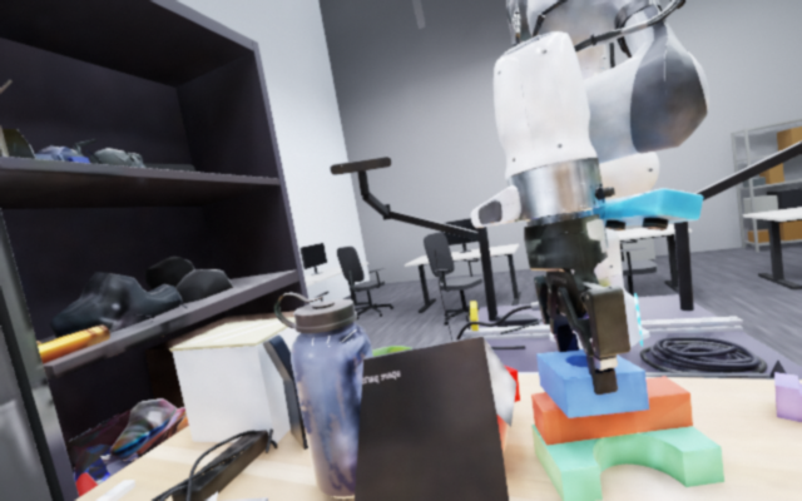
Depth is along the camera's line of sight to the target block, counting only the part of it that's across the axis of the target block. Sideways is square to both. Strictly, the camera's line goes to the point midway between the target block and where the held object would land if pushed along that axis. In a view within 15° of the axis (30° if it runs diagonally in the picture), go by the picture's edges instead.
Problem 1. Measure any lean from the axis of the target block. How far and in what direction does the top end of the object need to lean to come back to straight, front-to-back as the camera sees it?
5° toward the camera
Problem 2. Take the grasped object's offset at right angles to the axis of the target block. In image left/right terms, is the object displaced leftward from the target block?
Yes
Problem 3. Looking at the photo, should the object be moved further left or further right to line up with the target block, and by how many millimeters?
Further right, 16.0 mm
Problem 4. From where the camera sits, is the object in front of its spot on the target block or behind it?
in front
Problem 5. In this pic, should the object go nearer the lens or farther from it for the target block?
Farther
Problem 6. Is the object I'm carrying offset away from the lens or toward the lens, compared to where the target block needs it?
It's offset toward the lens.
